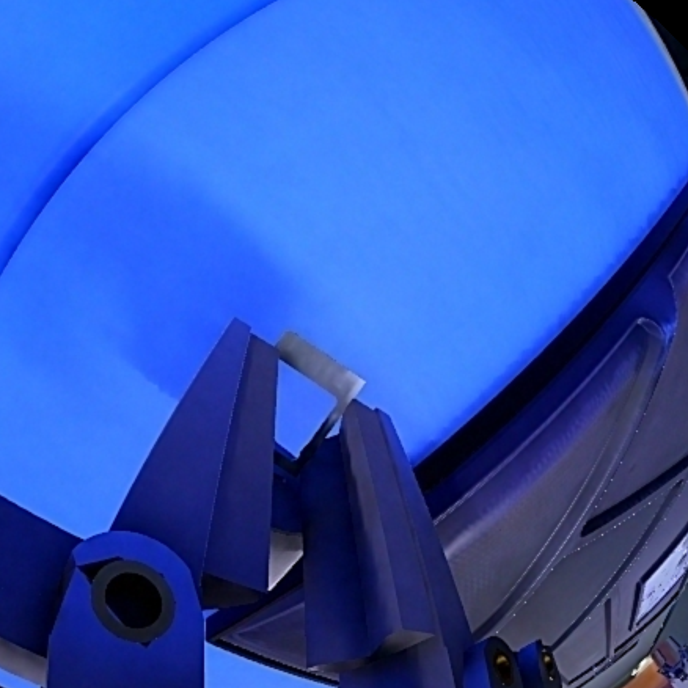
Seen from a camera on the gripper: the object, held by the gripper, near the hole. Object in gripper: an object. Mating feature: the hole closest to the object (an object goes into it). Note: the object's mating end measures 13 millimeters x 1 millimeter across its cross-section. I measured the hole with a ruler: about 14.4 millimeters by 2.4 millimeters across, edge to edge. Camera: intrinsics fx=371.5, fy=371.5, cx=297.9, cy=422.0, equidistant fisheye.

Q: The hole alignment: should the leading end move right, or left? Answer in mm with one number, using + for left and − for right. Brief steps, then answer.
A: Leading end at [274, 462], hole at [260, 468]
Gap along the axis ≈ 2.3 mm
Pushed straight in, it lands at [269, 469]
Its miss has a component of 7.8 px right
Scale that way ≈ 4.06 px/mm
Offset = 7.8 / 4.06 = 1.9 mm
=> +1.9
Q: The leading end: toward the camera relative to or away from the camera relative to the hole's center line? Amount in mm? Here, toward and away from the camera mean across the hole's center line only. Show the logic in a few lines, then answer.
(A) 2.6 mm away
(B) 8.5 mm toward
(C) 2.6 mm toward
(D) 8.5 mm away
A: Leading end at [274, 462], hole at [260, 468]
Gap along the axis ≈ 2.3 mm
Pushed straight in, it lands at [269, 469]
Its miss has a component of 4.6 px away from the camera
Scale that way ≈ 1.76 px/mm
Offset = 4.6 / 1.76 = 2.6 mm
=> A
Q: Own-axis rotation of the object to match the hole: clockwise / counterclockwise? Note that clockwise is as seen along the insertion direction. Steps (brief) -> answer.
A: Across its leading end, its midline runs from [252, 448] to [296, 477]
Matched to the hole, that would run from [252, 451] to [295, 473]
So it's rolled about 18° clockwise
=> counterclockwise
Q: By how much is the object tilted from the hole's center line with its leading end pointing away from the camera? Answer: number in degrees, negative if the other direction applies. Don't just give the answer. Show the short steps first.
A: If it were straight, the object would be seen about 66° from end-on
It's seen about 69° from end-on
Its rear end leans 69 - 66 = 3° away from the camera, so its leading end points toward the camera
=> -3
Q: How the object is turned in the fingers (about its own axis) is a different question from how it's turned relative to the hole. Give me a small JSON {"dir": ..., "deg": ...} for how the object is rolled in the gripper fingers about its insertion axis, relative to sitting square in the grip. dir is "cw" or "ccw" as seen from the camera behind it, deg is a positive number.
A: {"dir": "cw", "deg": 19}
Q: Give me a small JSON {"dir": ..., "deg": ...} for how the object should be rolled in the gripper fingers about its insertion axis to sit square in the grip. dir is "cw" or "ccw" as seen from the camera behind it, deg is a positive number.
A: {"dir": "ccw", "deg": 19}
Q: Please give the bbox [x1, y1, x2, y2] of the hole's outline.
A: [234, 454, 285, 483]
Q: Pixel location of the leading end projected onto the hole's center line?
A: [265, 461]
